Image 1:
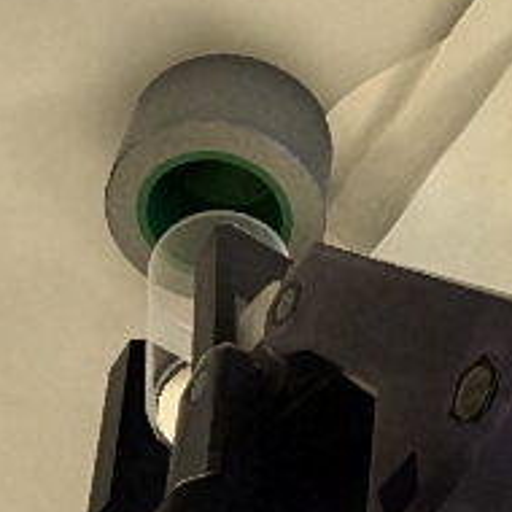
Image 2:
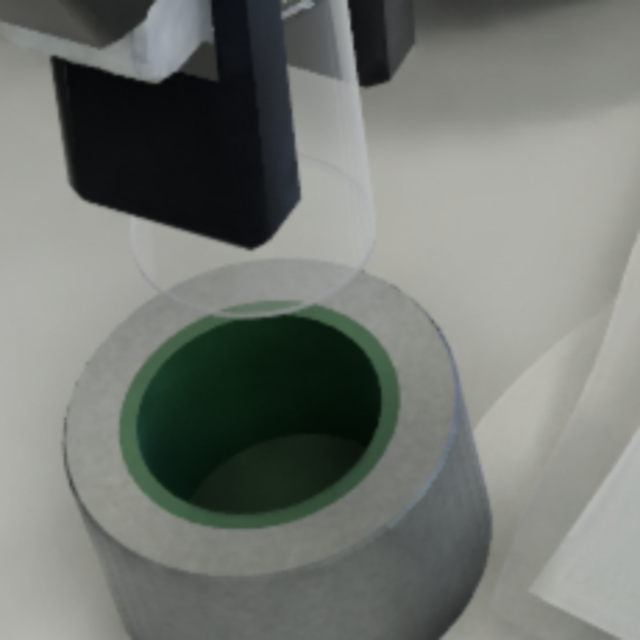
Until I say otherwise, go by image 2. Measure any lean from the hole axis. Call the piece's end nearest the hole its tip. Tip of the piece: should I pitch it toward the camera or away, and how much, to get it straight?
Away, 7°
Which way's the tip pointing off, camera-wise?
Toward the camera.
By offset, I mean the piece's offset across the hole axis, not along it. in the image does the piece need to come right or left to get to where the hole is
left
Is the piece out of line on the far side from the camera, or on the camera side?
On the far side from the camera, 4.3 mm.
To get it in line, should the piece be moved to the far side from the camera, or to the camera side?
To the camera side, 4.3 mm.
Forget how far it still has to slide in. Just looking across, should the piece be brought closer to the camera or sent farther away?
closer
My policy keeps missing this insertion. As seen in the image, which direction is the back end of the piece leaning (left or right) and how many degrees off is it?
Right, 8 degrees
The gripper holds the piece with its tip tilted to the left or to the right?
The tip is tilted to the left.
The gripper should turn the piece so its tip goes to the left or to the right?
So the tip goes to the right.
